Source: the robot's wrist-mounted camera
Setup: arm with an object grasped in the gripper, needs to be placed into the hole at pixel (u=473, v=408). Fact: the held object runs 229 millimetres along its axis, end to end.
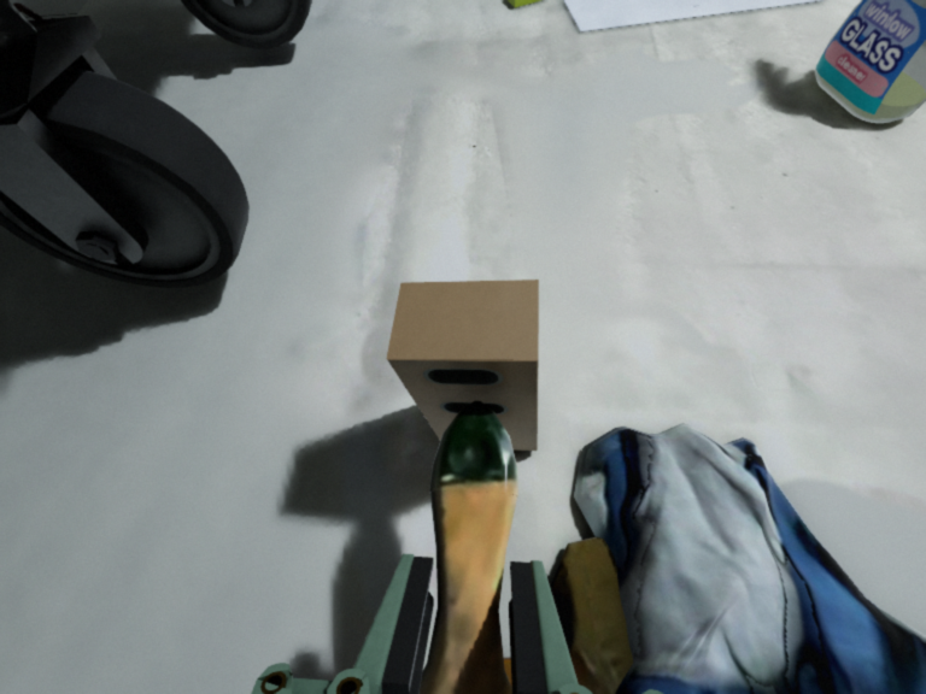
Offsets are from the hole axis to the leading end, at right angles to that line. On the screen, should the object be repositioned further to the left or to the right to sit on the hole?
It should be repositioned further to the left.
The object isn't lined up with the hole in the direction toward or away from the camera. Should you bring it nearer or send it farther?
Farther
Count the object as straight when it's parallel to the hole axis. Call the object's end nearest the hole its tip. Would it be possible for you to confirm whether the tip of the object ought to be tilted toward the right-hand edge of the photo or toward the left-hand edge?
It ought to be tilted toward the right-hand edge.
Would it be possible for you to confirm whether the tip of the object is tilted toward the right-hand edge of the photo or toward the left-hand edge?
It is tilted toward the left-hand edge.
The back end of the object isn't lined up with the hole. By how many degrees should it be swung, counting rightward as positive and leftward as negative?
-2°
